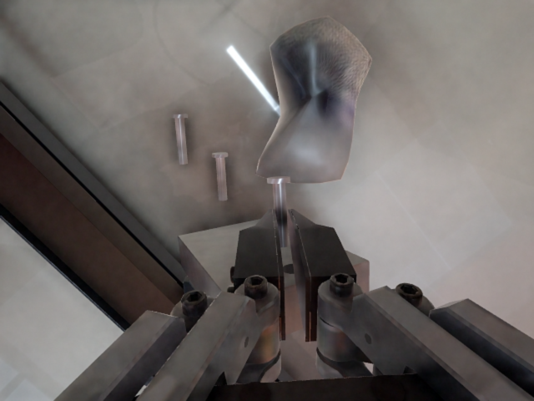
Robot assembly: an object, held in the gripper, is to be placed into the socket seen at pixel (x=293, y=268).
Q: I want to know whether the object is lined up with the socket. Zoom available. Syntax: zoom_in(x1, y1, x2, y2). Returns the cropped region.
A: zoom_in(220, 160, 360, 300)
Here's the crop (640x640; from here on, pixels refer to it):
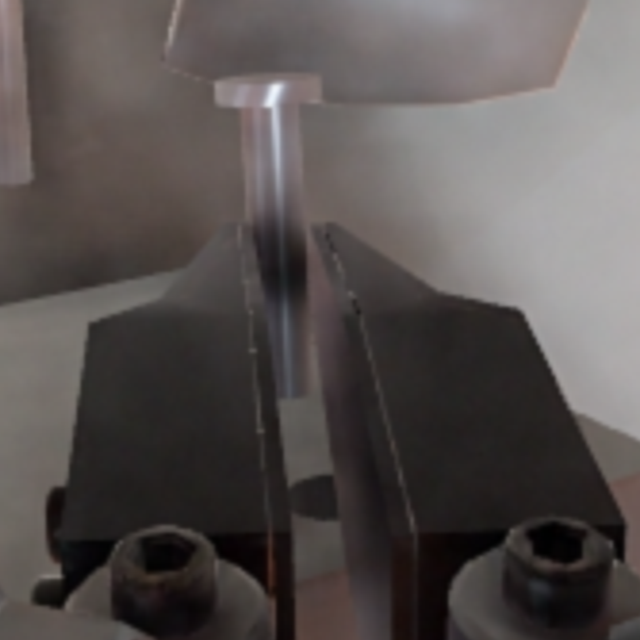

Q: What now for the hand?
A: Tilt the object's rear end 3° closer to the camera, pivoting on its leading end. Shift the object 3.9 mm right and 9.5 mm closer to the camera. Then slide it straight in.

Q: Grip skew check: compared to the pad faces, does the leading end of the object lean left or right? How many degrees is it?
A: 2° right
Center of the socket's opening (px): (335, 496)
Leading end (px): (287, 390)
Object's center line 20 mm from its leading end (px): (274, 185)
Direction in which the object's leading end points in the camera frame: [0.07, 0.98, 0.16]
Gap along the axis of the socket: 6.7 mm
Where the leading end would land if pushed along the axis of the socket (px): (291, 456)
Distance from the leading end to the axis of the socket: 10.3 mm
